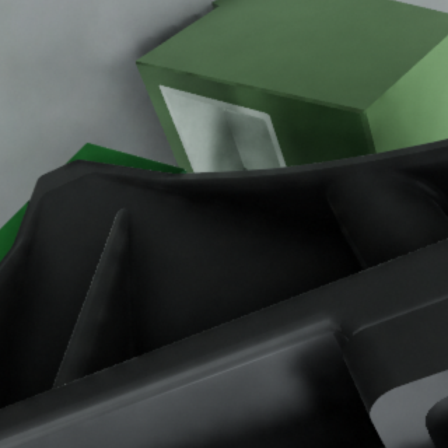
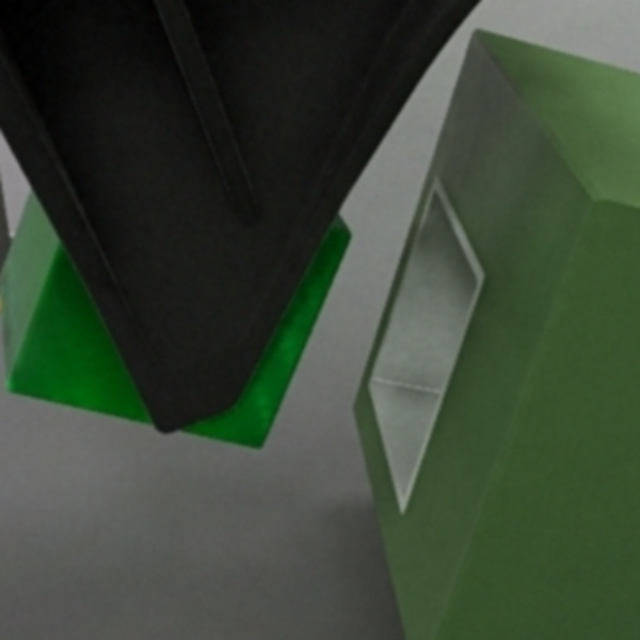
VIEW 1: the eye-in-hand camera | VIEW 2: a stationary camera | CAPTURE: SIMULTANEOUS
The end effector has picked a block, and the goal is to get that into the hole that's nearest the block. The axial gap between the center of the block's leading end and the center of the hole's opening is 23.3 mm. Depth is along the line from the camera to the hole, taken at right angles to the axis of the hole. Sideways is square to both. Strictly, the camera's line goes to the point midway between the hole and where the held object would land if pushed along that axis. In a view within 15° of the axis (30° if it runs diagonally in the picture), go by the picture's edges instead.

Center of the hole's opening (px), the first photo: (232, 165)
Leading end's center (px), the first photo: (167, 210)
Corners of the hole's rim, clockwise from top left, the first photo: (164, 91), (264, 119), (307, 249), (208, 199)
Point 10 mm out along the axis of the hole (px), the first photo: (206, 187)
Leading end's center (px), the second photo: (282, 292)
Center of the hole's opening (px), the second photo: (420, 336)
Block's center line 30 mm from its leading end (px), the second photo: (100, 241)
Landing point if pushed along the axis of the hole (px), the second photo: (419, 321)
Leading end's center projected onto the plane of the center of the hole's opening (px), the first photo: (231, 157)

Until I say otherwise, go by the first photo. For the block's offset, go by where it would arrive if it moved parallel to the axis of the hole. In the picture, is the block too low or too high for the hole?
It's too high in the picture.

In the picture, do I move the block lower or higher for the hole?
Move it lower in the picture.

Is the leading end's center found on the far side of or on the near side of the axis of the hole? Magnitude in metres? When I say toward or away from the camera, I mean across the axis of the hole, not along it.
Near side, 0.0030 m

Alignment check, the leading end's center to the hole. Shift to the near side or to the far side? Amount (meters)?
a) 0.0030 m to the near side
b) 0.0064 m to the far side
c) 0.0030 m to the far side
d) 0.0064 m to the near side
c

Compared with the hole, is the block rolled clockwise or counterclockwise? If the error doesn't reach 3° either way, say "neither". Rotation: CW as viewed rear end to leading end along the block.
neither

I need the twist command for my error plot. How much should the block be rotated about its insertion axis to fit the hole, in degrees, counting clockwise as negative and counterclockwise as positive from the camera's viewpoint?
-2.0°

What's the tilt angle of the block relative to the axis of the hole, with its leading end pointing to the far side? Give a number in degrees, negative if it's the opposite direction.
+0.7

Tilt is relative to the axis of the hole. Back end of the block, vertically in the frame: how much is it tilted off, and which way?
9.6°, down

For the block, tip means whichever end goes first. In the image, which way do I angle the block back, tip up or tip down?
Tip down
